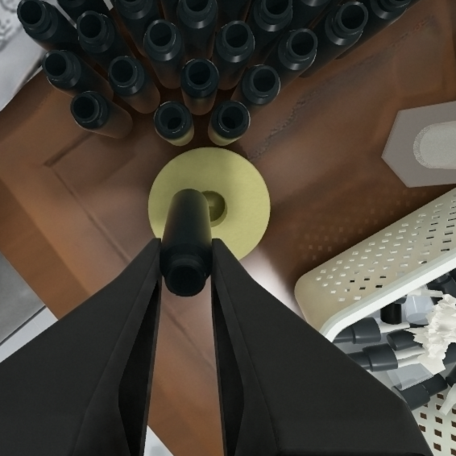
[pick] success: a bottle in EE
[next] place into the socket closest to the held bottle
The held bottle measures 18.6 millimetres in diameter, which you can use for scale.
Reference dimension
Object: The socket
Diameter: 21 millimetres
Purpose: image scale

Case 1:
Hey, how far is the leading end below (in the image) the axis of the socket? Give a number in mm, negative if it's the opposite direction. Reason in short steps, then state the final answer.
Leading end at x=189, y=206, socket at x=208, y=209
Gap along the axis ≈ 25.9 mm
Pushed straight in, it lands at x=190, y=200
Its miss has a component of 9.0 px up in the image
Scale that way ≈ 1.76 px/mm
Offset = 9.0 / 1.76 = 5.1 mm
So: -5.1
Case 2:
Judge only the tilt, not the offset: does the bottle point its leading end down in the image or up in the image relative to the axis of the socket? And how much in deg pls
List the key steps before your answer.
Leading end at x=189, y=206
50 mm back along its center line: x=186, y=258
If it were straight, that would be at x=184, y=227
The difference has a component of 31.7 px down in the image
At about 2.89 px/mm, that's 31.7 / 2.89 = 11.0 mm
Its back end leans asin(11.0 / 50) = 13° that way, so its leading end points up in the image
So: 13 degrees up
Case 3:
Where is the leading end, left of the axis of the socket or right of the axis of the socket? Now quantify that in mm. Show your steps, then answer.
Leading end at x=189, y=206, socket at x=208, y=209
Gap along the axis ≈ 25.9 mm
Pushed straight in, it lands at x=190, y=200
Its miss has a component of 18.3 px left
Scale that way ≈ 1.78 px/mm
Offset = 18.3 / 1.78 = 10.3 mm
So: 10.3 mm left
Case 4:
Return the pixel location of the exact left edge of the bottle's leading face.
x=169, y=206
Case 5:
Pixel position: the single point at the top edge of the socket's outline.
x=208, y=190
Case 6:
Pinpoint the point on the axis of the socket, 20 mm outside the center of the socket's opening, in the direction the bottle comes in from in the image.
x=209, y=215
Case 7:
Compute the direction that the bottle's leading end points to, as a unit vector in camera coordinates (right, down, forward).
[0.03, -0.36, 0.93]
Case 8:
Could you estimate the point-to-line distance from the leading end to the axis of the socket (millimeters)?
11.4
